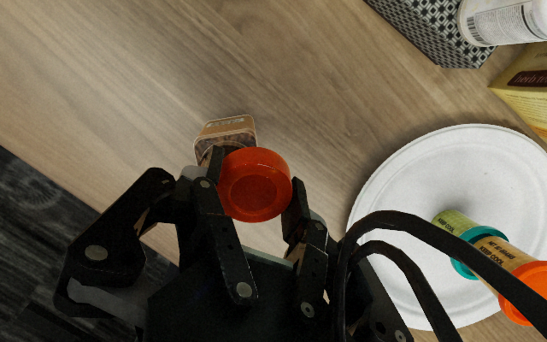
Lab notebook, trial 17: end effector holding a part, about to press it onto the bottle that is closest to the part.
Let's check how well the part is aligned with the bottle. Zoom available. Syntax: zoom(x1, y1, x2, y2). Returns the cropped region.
zoom(160, 110, 350, 300)
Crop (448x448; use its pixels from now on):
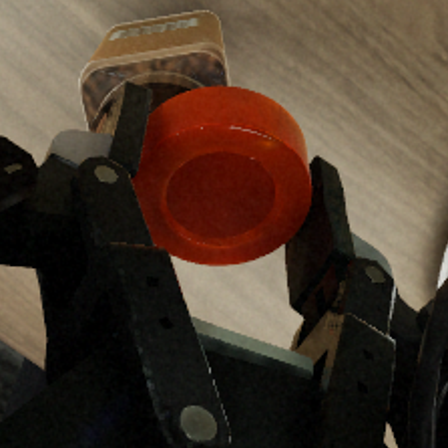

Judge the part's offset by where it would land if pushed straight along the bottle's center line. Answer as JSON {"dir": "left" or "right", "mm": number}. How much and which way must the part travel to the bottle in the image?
{"dir": "left", "mm": 16}

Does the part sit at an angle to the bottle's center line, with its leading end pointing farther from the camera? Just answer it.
no

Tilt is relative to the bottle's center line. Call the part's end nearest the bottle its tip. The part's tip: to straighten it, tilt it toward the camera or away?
Away, by 18°.

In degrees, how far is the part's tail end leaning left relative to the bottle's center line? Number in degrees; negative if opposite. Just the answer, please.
-1

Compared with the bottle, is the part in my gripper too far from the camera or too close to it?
It's too close to the camera.

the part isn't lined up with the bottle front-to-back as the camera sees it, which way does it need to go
back, away from the camera
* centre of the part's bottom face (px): (220, 160)
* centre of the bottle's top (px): (159, 151)
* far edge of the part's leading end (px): (214, 227)
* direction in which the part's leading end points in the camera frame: [-0.06, -0.57, 0.82]
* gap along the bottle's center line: 9 mm
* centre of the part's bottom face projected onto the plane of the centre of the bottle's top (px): (219, 149)
